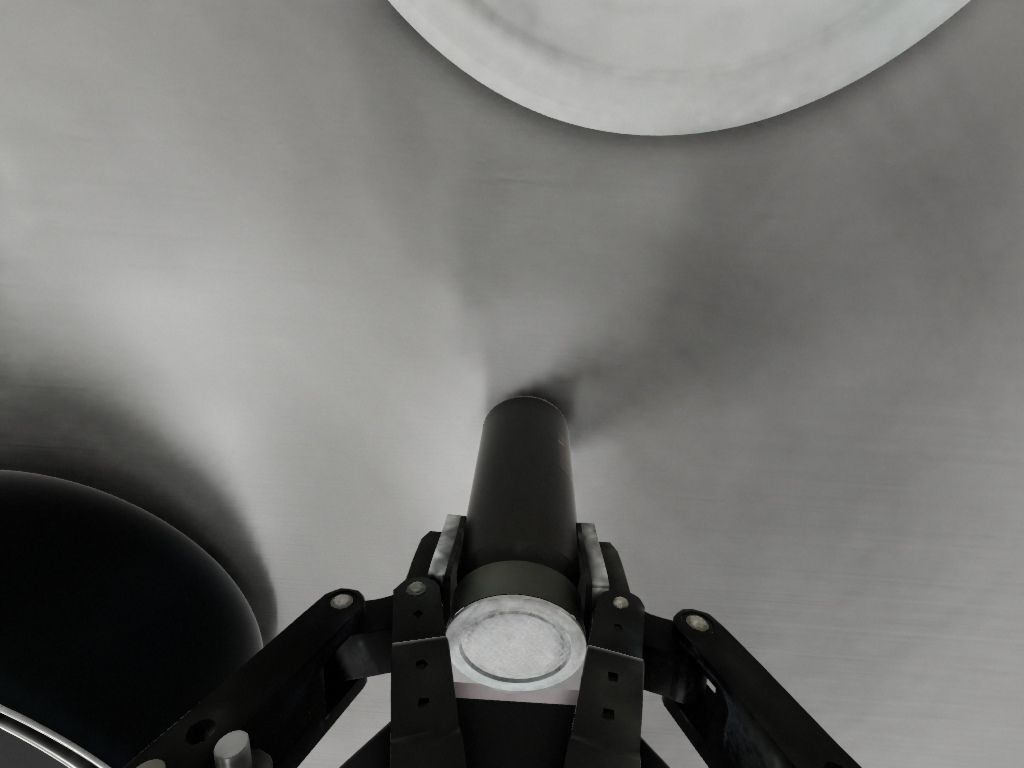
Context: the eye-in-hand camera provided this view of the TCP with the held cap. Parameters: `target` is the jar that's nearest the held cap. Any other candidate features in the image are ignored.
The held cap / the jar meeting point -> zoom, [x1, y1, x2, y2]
[380, 380, 650, 650]
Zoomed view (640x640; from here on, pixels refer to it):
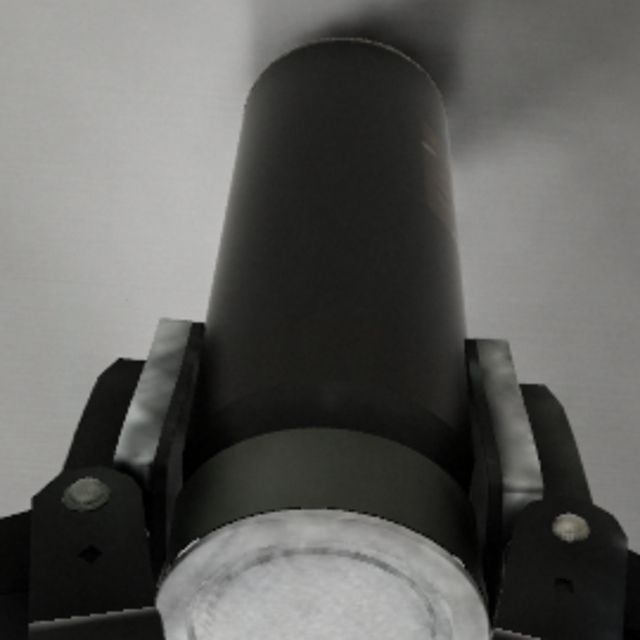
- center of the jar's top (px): (328, 495)
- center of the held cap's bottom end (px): (324, 542)
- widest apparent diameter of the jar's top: 309 px
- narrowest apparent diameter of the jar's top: 215 px
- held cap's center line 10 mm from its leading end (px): (321, 613)
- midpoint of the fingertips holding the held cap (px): (330, 374)
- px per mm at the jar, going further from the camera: 5.3
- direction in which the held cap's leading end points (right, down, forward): [0.05, -0.45, 0.89]
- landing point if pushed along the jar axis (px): (325, 513)
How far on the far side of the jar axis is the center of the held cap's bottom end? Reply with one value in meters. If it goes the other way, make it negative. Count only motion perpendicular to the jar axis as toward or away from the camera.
+0.003
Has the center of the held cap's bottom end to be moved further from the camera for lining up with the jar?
no
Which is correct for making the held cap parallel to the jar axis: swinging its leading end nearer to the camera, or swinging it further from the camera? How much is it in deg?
1 degree nearer
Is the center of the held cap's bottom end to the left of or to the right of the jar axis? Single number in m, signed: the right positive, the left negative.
0.000
